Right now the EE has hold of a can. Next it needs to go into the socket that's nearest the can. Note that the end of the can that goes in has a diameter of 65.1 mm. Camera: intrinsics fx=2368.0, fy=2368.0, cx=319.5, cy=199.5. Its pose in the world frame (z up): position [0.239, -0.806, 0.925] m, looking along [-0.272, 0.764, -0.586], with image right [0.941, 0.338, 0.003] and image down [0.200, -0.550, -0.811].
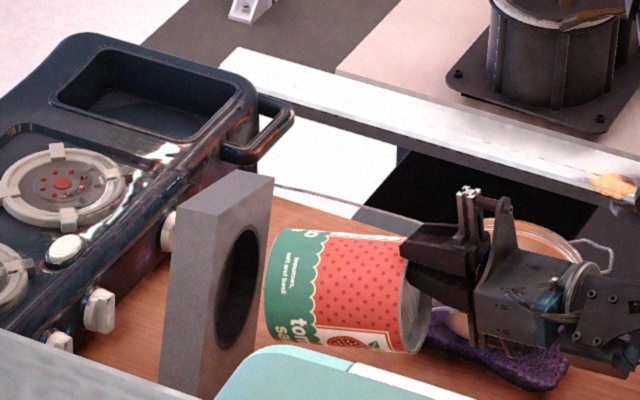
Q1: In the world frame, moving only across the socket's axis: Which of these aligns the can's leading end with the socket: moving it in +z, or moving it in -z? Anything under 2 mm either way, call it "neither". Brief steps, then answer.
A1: Move down in the image ≈ 7.1 mm, along [0.00, -0.64, -0.77]
Move away from the camera ≈ 1.2 mm, along [0.00, 0.77, -0.64]
z: 7.1 × -0.77 + 1.2 × -0.64 = -6.2 mm
Answer: -z

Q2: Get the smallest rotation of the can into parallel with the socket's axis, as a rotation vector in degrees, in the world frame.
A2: [0, 7, -3]

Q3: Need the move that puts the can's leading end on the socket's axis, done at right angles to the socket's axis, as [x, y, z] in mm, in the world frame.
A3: [0.0, -3.6, -6.2]

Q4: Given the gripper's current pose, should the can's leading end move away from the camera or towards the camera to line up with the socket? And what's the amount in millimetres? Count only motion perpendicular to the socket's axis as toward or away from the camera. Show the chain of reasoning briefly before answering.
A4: Leading end at (281, 284), socket at (237, 287)
Gap along the axis ≈ 26.1 mm
Pushed straight in, it lands at (239, 275)
Its miss has a component of 0.6 px towards the camera
Scale that way ≈ 0.52 px/mm
Offset = 0.6 / 0.52 = 1.2 mm
Answer: away, 1.2 mm

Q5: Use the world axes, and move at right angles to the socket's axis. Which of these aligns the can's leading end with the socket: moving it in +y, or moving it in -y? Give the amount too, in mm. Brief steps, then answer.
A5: Move down in the image ≈ 7.1 mm, along [0.00, -0.64, -0.77]
Move away from the camera ≈ 1.2 mm, along [0.00, 0.77, -0.64]
y: 7.1 × -0.64 + 1.2 × 0.77 = -3.6 mm
Answer: -y, 3.6 mm

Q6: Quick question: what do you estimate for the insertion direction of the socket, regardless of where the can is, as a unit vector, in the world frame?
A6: [-1.00, 0.00, 0.00]

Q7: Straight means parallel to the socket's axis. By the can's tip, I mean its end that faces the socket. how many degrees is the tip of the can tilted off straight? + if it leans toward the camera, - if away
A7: -3°

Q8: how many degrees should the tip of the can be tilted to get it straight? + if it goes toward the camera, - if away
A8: +3°

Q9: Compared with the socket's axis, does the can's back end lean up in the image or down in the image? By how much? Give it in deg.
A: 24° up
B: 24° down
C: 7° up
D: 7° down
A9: C

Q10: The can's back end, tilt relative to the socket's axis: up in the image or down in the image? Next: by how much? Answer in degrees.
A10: up, 7°

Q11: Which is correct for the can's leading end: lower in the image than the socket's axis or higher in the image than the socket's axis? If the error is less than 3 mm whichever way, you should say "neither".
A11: higher

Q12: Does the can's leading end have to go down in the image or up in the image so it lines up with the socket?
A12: down
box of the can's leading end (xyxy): [262, 228, 300, 340]
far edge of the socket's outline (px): (254, 290)
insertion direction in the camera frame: [-0.94, -0.20, 0.27]
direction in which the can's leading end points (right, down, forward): [-0.95, -0.07, 0.31]
